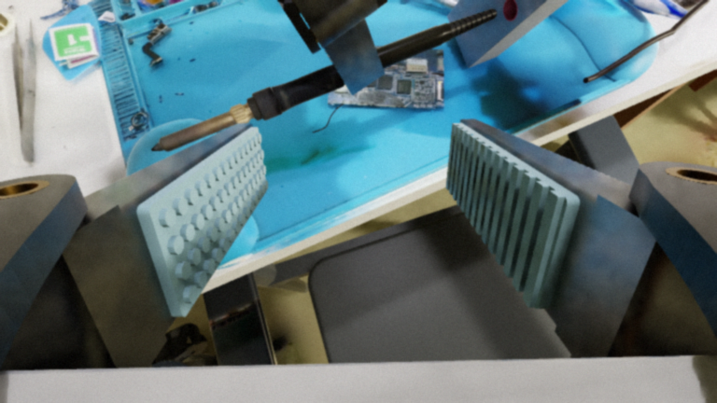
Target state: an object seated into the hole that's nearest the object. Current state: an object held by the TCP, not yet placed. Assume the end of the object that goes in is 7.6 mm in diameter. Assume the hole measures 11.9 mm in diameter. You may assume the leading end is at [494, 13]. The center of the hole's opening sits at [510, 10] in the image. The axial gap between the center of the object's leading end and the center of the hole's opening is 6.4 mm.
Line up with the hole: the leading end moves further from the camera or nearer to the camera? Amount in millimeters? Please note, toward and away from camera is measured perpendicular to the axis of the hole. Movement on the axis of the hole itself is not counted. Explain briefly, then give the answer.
Leading end at [494, 13], hole at [510, 10]
Gap along the axis ≈ 6.4 mm
Pushed straight in, it lands at [502, 10]
Its miss has a component of 7.8 px further from the camera
Scale that way ≈ 1.13 px/mm
Offset = 7.8 / 1.13 = 6.9 mm
So: Nearer, 6.9 mm

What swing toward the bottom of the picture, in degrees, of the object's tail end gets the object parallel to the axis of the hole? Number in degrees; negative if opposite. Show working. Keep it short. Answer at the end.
Leading end at [494, 13]
50 mm back along its center line: [428, 39]
If it were straight, that would be at [428, 38]
The difference has a component of 1.2 px toward the bottom of the picture
At about 1.69 px/mm, that's 1.2 / 1.69 = 0.7 mm
Its tail end leans asin(0.7 / 50) = 1° that way, so its leading end points toward the top of the picture
So: -1
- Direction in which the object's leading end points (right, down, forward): [0.90, -0.42, 0.13]
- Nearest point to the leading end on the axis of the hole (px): [501, 13]
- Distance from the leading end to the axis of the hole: 7.1 mm
